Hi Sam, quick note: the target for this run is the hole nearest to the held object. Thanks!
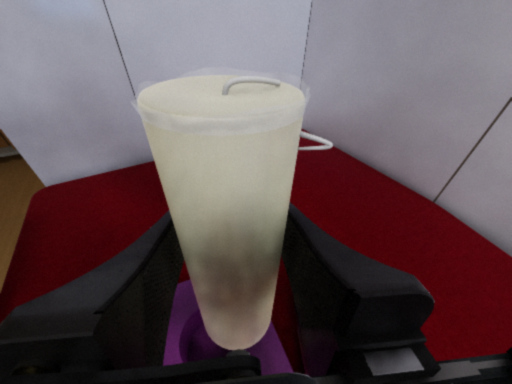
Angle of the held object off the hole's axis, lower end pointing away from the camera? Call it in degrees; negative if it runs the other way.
-1

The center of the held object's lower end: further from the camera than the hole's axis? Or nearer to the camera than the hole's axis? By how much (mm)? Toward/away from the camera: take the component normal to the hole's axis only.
Further, 1.0 mm

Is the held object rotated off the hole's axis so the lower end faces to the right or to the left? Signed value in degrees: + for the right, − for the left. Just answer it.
-1
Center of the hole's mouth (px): [212, 336]
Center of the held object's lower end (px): [237, 311]
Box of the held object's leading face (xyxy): [204, 280, 270, 350]
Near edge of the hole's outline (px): [218, 375]
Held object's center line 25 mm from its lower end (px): [236, 294]
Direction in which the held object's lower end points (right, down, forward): [-0.03, 0.79, 0.62]
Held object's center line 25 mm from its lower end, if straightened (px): [236, 295]
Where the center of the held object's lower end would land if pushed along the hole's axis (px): [238, 325]
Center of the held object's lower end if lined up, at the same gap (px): [208, 322]
